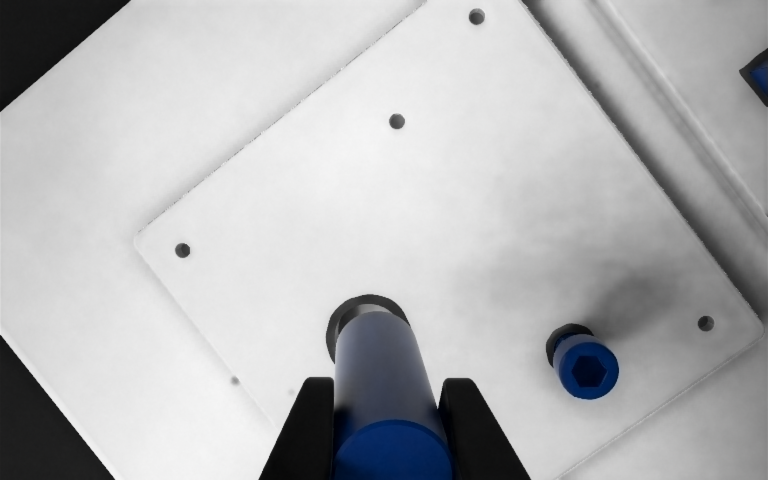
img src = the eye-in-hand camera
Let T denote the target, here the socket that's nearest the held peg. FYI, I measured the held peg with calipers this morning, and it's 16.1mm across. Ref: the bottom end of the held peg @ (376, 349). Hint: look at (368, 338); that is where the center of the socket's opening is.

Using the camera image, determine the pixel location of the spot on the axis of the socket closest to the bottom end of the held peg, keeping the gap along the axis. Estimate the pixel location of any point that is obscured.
(353, 378)
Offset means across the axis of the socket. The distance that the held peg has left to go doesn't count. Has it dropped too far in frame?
No
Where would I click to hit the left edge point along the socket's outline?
(334, 337)
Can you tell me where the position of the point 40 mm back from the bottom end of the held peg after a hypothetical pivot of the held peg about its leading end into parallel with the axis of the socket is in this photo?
(353, 421)
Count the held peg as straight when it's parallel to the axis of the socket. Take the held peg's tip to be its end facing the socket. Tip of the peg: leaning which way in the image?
Left
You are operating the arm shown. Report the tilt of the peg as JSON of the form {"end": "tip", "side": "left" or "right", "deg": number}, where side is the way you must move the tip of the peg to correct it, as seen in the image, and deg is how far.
{"end": "tip", "side": "right", "deg": 7}
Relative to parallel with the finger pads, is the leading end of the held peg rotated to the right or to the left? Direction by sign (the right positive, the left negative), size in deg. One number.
0
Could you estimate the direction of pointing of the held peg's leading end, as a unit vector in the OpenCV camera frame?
[-0.05, -0.18, 0.98]
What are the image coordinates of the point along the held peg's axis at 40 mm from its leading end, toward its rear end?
(389, 445)
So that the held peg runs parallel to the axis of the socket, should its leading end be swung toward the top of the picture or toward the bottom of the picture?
down
